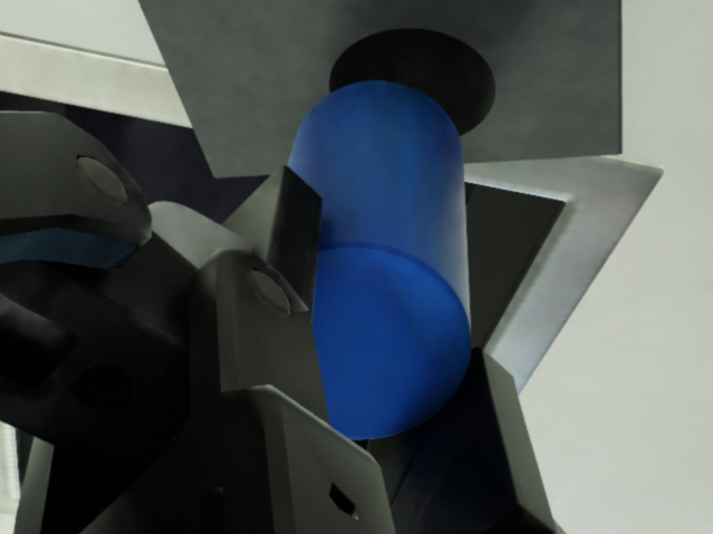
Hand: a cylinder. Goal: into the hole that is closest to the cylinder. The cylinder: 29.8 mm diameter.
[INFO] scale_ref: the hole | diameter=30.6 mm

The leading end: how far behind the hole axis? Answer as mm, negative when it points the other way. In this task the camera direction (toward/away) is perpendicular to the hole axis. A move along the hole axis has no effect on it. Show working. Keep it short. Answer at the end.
Leading end at (378, 159), hole at (412, 90)
Gap along the axis ≈ 17.2 mm
Pushed straight in, it lands at (384, 89)
Its miss has a component of 1.5 px away from the viewer
Scale that way ≈ 3.83 px/mm
Offset = 1.5 / 3.83 = 0.4 mm
=> 0.4

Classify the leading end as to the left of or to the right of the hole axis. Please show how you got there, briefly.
Leading end at (378, 159), hole at (412, 90)
Gap along the axis ≈ 17.2 mm
Pushed straight in, it lands at (384, 89)
Its miss has a component of 27.6 px to the left
Scale that way ≈ 5.44 px/mm
Offset = 27.6 / 5.44 = 5.1 mm
=> left

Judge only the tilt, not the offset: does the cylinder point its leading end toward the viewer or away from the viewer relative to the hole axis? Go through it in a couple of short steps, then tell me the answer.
If it were straight, the cylinder would be seen about 49° from end-on
It's seen about 23° from end-on
Its rear end leans 49 - 23 = 26° toward the viewer, so its leading end points away from the viewer
=> away
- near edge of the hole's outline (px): (417, 28)
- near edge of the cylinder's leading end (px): (384, 78)
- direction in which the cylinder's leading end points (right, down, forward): [0.03, -0.43, 0.90]
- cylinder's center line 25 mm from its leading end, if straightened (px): (367, 276)
